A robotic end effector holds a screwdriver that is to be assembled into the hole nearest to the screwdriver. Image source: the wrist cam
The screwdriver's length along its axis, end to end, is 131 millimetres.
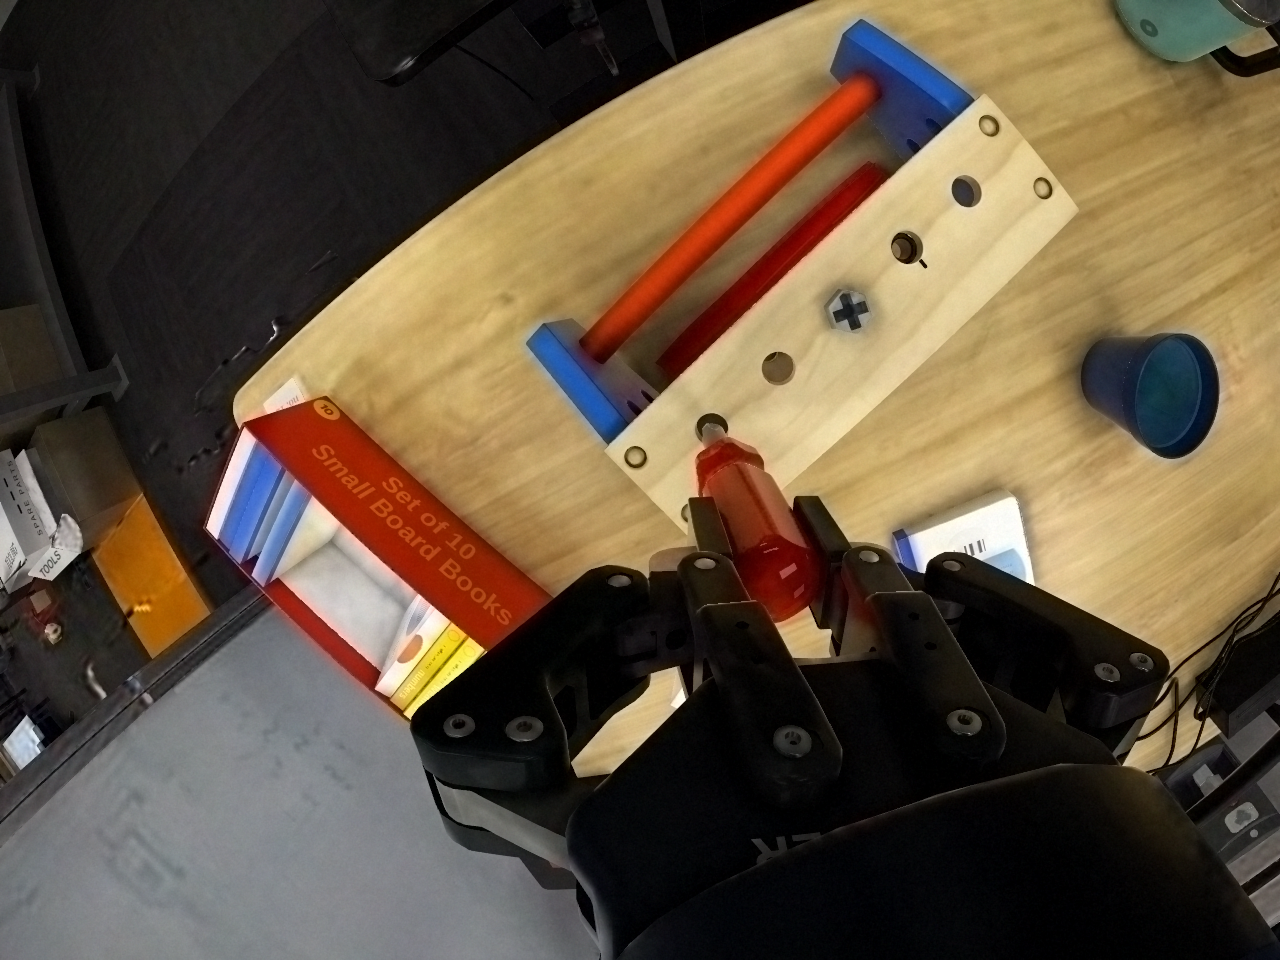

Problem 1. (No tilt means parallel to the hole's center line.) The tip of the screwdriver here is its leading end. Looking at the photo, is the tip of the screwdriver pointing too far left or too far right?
It's pointing too far left.
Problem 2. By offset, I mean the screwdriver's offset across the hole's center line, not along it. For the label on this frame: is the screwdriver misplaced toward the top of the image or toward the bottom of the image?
Top
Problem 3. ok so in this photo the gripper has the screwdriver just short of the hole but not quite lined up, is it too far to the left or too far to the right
too far to the left
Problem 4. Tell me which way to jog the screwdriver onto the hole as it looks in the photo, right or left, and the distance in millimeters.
Right, 1.0 millimeters
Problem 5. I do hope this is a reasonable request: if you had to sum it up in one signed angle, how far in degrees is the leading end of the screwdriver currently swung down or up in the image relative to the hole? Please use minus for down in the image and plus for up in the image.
+4°
